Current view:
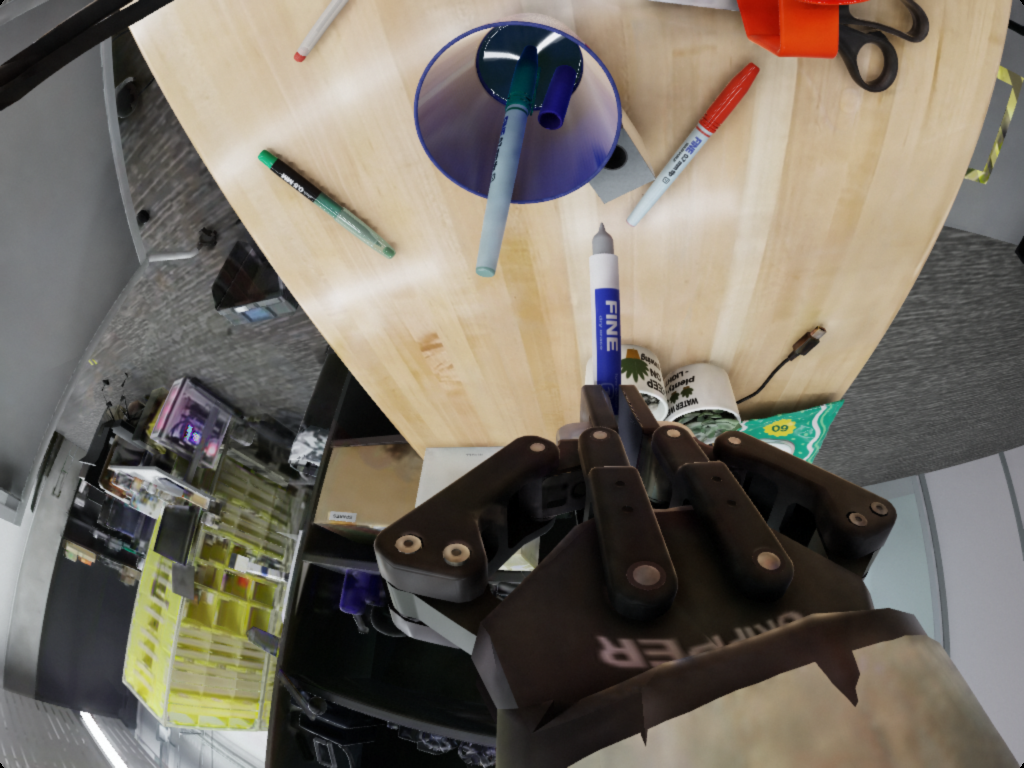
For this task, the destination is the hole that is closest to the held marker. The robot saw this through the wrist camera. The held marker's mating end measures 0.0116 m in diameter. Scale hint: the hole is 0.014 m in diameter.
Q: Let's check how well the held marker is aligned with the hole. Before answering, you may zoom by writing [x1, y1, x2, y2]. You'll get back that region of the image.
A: [430, 120, 680, 370]
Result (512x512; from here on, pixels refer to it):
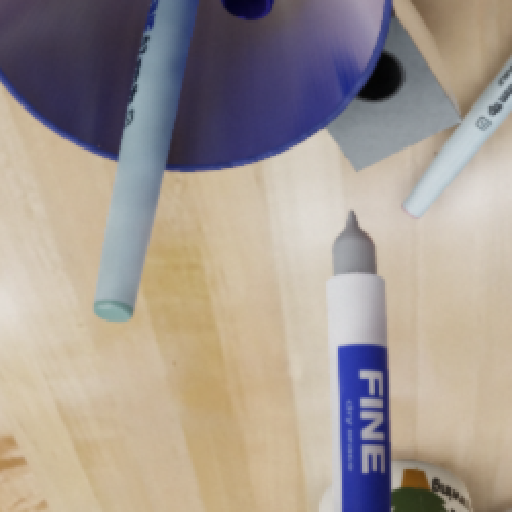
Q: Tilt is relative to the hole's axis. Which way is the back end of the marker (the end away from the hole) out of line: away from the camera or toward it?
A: Away from the camera
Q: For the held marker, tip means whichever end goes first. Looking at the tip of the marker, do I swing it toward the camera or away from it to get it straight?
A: Away
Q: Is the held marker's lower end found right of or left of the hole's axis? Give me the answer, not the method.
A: Left
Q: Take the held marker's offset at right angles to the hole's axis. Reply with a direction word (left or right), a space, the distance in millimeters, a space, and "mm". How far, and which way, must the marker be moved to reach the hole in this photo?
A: right 9 mm
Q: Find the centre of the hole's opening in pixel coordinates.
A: [373, 76]
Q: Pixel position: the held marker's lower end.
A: [351, 210]
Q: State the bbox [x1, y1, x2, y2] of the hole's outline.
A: [345, 51, 401, 100]
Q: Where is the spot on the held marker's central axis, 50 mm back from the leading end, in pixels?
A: [360, 460]
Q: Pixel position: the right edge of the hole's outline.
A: [401, 73]
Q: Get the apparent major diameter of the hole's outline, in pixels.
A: 56 px
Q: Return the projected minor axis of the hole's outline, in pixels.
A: 48 px
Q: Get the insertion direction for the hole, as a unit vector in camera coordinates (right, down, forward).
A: [0.09, -0.83, 0.55]
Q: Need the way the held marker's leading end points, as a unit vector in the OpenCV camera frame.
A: [0.00, -1.00, 0.00]
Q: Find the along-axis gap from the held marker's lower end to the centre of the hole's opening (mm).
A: 59 mm
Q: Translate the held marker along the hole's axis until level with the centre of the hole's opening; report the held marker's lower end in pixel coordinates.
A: [335, 77]
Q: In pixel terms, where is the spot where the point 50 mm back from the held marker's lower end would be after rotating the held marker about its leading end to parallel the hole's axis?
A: [368, 392]
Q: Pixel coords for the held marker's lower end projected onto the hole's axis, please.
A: [399, 208]
